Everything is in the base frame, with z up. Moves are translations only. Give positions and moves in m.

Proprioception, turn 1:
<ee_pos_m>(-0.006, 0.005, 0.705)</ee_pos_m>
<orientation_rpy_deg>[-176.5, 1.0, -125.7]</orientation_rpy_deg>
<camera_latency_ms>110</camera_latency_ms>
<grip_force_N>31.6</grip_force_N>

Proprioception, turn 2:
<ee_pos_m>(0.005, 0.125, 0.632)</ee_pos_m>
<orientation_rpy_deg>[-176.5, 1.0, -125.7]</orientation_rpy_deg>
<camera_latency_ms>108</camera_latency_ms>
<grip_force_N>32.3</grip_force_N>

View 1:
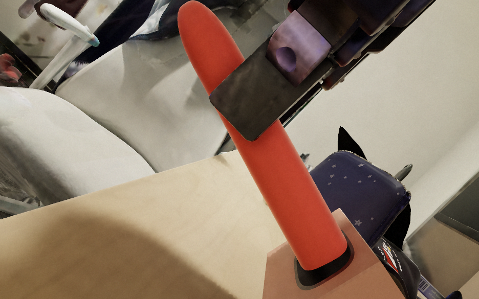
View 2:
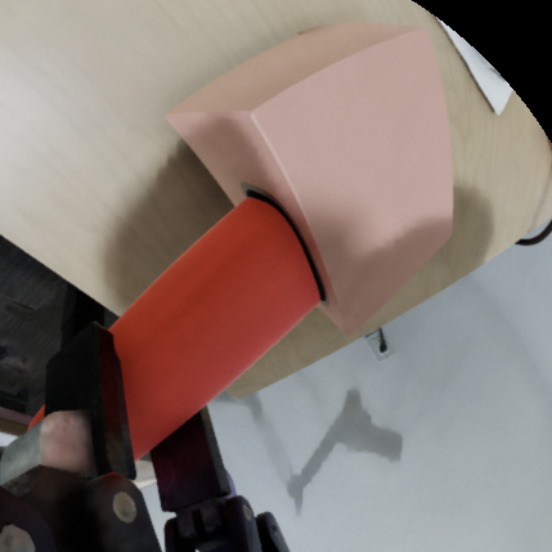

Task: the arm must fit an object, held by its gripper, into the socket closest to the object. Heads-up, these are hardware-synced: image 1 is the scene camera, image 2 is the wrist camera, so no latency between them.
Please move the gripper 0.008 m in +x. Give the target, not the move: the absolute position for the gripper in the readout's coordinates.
(0.013, 0.125, 0.632)
